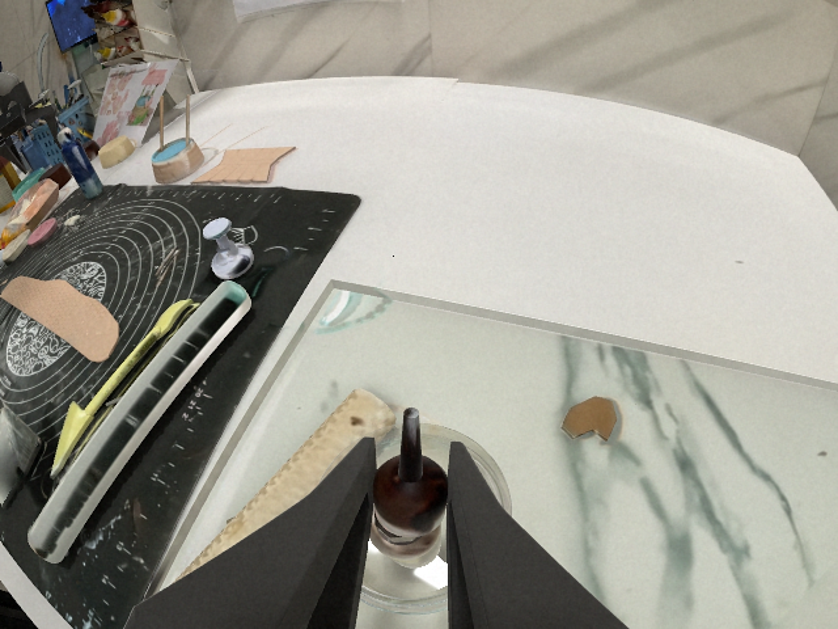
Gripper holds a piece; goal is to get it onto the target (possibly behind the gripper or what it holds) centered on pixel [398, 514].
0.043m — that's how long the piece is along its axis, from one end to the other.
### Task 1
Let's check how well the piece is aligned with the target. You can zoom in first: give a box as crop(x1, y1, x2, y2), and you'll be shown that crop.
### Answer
crop(310, 360, 540, 590)
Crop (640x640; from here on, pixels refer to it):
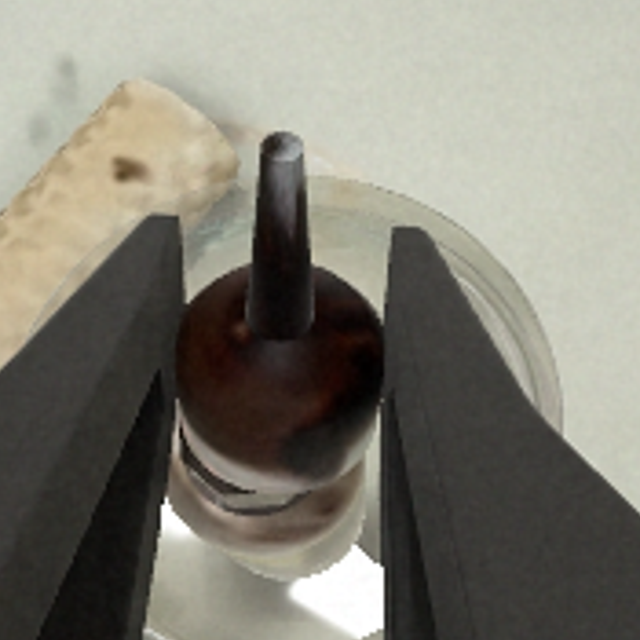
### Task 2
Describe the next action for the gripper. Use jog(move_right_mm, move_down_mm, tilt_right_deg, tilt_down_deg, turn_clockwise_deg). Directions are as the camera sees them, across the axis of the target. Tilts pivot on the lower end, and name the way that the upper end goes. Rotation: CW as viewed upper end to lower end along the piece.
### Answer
jog(-4.1, 0.3, -4, 17, 0)
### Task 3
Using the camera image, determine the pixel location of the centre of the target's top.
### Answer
(246, 430)
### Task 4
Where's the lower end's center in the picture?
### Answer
(278, 414)
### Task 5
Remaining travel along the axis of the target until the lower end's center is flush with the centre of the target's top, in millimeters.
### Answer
Unclear from nearly end-on: about 0 to 10 mm. A look from the side would settle it.
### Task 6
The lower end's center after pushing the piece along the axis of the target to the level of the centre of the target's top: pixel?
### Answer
(283, 427)
